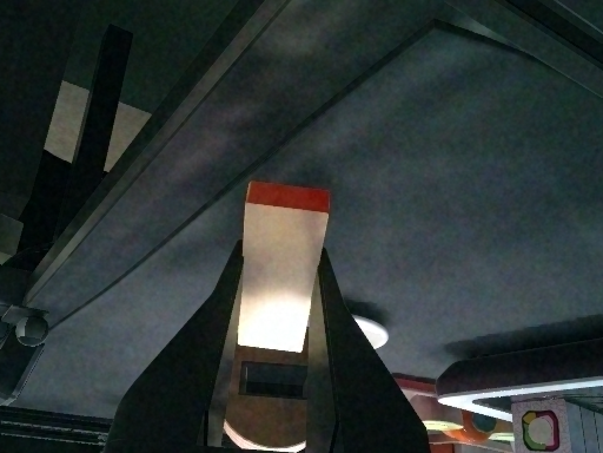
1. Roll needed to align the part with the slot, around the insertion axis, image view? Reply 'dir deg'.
ccw 2.4
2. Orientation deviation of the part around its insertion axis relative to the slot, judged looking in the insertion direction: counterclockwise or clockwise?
clockwise
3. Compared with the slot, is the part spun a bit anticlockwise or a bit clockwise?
clockwise
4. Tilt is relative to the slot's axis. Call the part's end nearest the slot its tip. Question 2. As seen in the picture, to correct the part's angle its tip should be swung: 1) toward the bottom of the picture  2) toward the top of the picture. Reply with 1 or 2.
2
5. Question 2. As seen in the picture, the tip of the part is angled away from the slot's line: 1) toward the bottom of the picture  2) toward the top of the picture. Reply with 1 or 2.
1
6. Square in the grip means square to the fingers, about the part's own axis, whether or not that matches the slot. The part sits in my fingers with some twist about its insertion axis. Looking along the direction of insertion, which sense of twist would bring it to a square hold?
Counterclockwise
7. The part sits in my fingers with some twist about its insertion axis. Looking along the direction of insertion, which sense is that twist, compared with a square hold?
Clockwise
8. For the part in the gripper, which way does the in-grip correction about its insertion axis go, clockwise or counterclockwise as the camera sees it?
counterclockwise
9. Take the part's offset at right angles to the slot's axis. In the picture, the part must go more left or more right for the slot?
More right
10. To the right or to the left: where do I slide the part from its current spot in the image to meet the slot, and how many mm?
To the right, 4.3 mm
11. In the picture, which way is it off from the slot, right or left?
left
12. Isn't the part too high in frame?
Yes
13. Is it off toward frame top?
Yes
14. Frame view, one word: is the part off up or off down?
up
